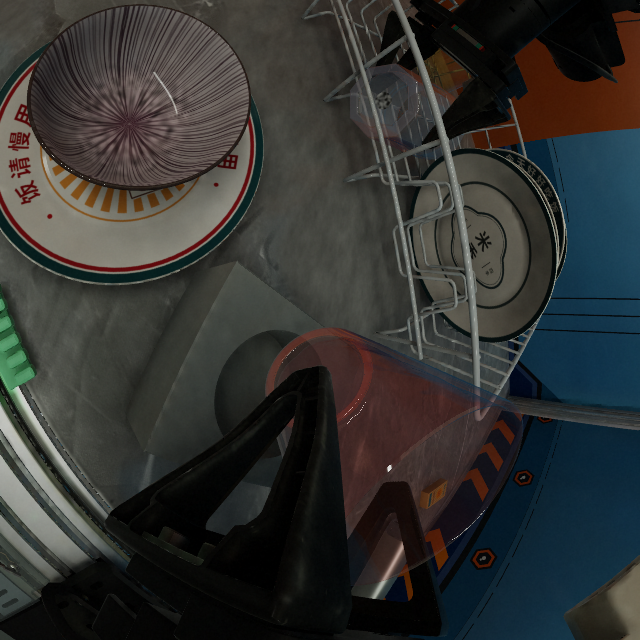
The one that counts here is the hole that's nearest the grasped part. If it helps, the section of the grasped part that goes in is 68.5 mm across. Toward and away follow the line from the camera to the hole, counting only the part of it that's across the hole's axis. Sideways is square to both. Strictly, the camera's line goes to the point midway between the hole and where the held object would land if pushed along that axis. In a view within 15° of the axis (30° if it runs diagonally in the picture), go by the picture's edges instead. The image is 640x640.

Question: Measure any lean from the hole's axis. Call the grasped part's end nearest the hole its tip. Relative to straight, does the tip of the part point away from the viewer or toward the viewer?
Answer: away
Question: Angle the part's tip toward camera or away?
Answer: toward
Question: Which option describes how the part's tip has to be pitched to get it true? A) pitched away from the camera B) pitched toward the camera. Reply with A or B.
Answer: B
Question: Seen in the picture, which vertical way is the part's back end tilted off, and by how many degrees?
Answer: Down, 21°
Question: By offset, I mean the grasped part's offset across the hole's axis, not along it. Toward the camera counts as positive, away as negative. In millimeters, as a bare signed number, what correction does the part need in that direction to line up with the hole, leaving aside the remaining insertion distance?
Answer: 15
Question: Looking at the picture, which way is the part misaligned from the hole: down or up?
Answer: Up
